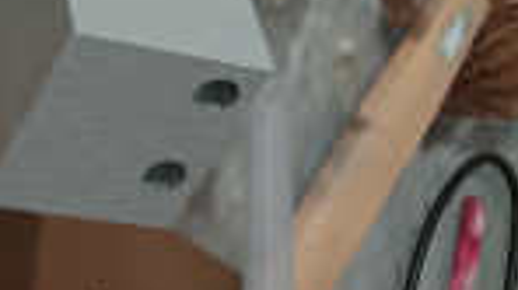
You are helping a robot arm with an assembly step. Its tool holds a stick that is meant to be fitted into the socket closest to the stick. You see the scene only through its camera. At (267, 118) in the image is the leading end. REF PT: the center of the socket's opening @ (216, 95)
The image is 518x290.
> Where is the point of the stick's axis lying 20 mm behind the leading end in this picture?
(268, 194)
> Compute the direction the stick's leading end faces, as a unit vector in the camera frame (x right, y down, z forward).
[-0.03, -0.46, 0.89]
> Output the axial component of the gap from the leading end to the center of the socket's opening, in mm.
8.3
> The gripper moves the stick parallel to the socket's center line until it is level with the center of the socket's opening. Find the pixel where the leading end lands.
(255, 81)
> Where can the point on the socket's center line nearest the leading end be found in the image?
(227, 132)
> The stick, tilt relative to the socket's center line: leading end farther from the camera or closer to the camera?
Farther
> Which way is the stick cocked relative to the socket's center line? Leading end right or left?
Right
